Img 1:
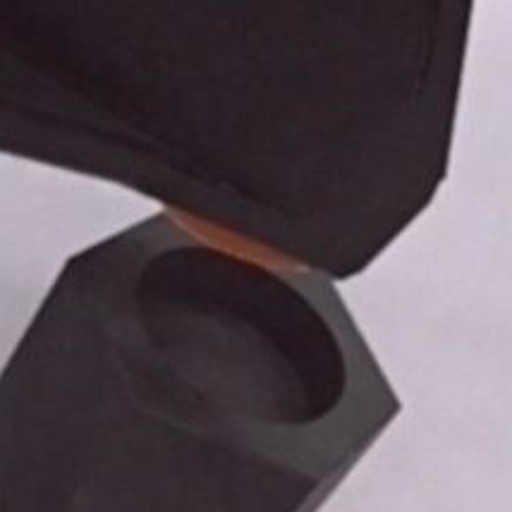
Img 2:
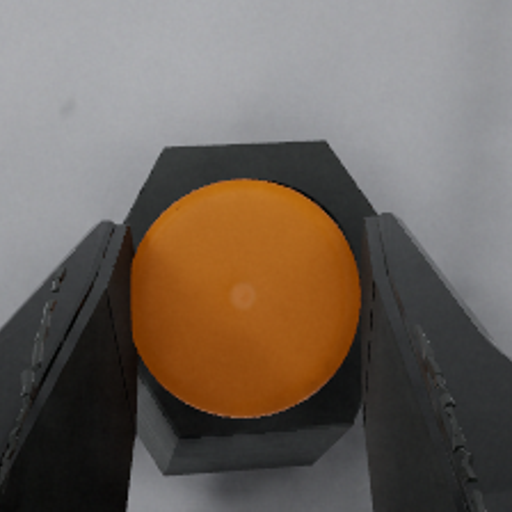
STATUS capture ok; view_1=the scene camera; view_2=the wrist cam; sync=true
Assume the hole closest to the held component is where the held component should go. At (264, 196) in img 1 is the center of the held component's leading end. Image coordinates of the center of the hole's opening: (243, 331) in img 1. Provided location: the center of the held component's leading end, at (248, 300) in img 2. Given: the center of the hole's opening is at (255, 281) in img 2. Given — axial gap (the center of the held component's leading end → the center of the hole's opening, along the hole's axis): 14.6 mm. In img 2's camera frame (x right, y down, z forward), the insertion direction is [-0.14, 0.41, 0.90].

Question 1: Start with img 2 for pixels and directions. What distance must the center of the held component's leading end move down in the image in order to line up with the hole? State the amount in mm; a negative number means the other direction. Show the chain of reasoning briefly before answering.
Leading end at (248, 300), hole at (255, 281)
Gap along the axis ≈ 14.6 mm
Pushed straight in, it lands at (234, 331)
Its miss has a component of 50.5 px down in the image
Scale that way ≈ 9.67 px/mm
Offset = 50.5 / 9.67 = 5.2 mm
Answer: -5.2
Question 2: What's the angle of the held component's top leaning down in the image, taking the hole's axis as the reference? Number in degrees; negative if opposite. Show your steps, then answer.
Leading end at (248, 300)
10 mm back along its center line: (242, 296)
If it were straight, that would be at (259, 275)
The difference has a component of 20.2 px down in the image
At about 11.21 px/mm, that's 20.2 / 11.21 = 1.8 mm
Its top leans asin(1.8 / 10) = 10° that way, so its leading end points up in the image
Answer: 10
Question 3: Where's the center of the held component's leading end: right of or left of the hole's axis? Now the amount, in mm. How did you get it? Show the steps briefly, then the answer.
Leading end at (248, 300), hole at (255, 281)
Gap along the axis ≈ 14.6 mm
Pushed straight in, it lands at (234, 331)
Its miss has a component of 20.2 px left
Scale that way ≈ 9.66 px/mm
Offset = 20.2 / 9.66 = 2.1 mm
Answer: Left, 2.1 mm
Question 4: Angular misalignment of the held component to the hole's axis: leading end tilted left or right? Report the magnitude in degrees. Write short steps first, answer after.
Leading end at (248, 300)
10 mm back along its center line: (242, 296)
If it were straight, that would be at (259, 275)
The difference has a component of 15.5 px left
At about 11.24 px/mm, that's 15.5 / 11.24 = 1.4 mm
Its top leans asin(1.4 / 10) = 8° that way, so its leading end points right
Answer: Right, 8°
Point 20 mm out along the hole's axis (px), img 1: (351, 177)
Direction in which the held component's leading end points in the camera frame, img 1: [-0.29, 0.78, 0.56]
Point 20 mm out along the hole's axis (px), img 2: (277, 232)
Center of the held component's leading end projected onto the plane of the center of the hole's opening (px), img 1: (189, 309)
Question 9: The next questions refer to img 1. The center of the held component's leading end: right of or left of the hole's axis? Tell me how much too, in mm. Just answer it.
Left, 5.3 mm
